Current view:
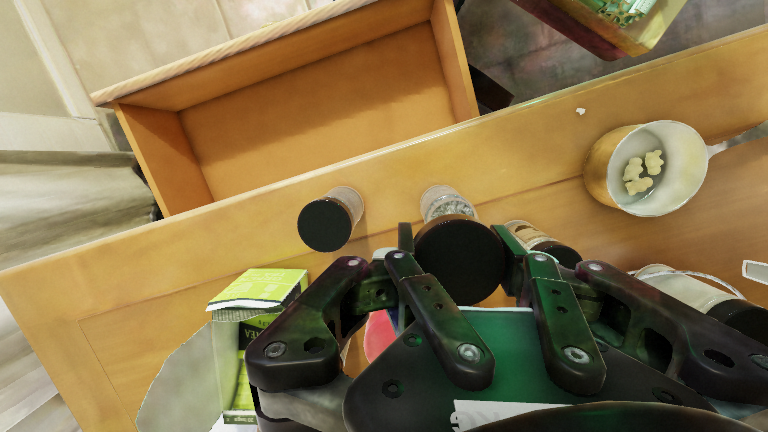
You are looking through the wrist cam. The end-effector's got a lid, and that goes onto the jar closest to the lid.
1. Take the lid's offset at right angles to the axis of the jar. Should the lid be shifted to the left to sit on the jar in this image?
No
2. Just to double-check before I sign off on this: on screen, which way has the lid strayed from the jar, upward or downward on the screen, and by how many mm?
Upward, 6.0 mm
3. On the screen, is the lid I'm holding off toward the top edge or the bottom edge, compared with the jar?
top
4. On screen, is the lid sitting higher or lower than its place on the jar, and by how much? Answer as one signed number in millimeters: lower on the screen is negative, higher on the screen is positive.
+6.0 mm
